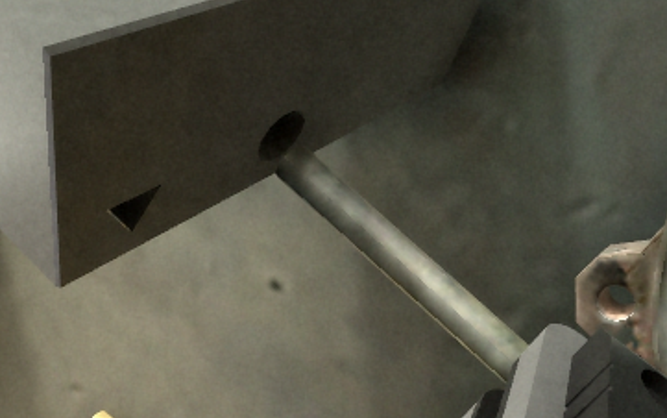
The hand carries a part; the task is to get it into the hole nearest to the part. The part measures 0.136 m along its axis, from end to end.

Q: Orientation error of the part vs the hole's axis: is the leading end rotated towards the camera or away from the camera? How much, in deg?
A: 1 degree towards
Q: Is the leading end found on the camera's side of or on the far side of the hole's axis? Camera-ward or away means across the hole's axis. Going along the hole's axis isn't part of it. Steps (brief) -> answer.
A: Leading end at (290, 161), hole at (281, 136)
Gap along the axis ≈ 1.3 mm
Pushed straight in, it lands at (284, 155)
Its miss has a component of 14.3 px away from the camera
Scale that way ≈ 3.13 px/mm
Offset = 14.3 / 3.13 = 4.6 mm
=> Far side
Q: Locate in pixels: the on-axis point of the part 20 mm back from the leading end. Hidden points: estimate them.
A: (395, 255)
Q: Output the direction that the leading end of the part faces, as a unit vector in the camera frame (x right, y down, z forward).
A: [-0.74, -0.66, 0.14]
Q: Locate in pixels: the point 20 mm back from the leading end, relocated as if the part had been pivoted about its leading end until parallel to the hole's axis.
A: (394, 255)
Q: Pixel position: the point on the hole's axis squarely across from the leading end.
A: (288, 142)
